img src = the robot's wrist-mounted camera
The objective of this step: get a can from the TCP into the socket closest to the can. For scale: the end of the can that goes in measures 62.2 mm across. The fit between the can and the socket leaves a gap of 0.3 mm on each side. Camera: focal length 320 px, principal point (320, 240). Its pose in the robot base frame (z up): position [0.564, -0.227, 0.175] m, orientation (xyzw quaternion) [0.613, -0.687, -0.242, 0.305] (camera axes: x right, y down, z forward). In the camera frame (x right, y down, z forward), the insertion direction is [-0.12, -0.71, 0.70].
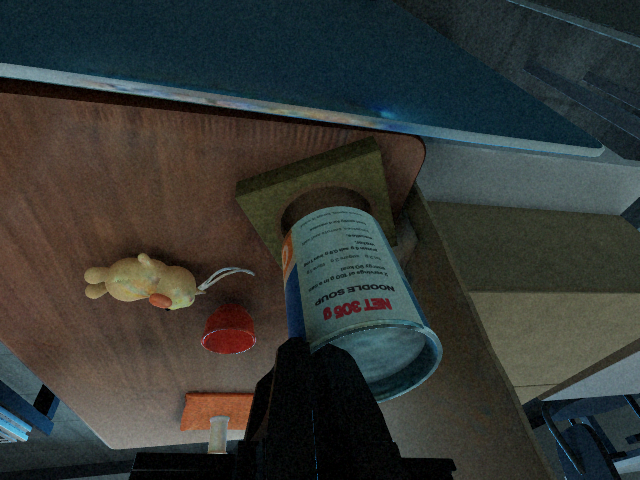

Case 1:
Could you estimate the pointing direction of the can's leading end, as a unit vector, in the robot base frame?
[-0.11, 0.03, -0.99]
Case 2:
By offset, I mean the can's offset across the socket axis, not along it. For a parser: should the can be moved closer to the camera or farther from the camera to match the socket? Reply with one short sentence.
It should be moved farther from the camera.
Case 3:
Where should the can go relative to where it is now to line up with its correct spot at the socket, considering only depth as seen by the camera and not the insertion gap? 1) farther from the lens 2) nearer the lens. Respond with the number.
1
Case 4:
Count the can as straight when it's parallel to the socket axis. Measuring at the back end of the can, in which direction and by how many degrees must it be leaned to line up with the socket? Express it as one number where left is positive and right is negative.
+2°
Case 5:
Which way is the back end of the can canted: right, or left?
It's canted right.
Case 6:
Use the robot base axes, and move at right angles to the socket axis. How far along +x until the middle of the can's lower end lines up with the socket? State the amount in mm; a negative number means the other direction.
-6
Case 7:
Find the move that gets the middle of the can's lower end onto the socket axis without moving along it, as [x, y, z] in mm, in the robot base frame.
[-5.7, 0.0, 0.0]
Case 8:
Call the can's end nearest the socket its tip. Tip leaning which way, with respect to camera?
Away from the camera.
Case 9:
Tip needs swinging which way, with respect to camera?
Toward the camera.
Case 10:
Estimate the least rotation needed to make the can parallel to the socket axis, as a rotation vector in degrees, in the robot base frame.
[-2, -6, 0]
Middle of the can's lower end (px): (333, 249)
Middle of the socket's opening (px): (327, 224)
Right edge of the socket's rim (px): (372, 215)
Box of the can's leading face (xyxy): [281, 206, 383, 285]
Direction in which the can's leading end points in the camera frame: [-0.15, -0.62, 0.77]
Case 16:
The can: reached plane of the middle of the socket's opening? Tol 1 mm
No
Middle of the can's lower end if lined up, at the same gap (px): (333, 255)
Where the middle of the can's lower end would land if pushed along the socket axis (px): (326, 218)
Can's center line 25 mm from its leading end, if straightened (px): (340, 282)
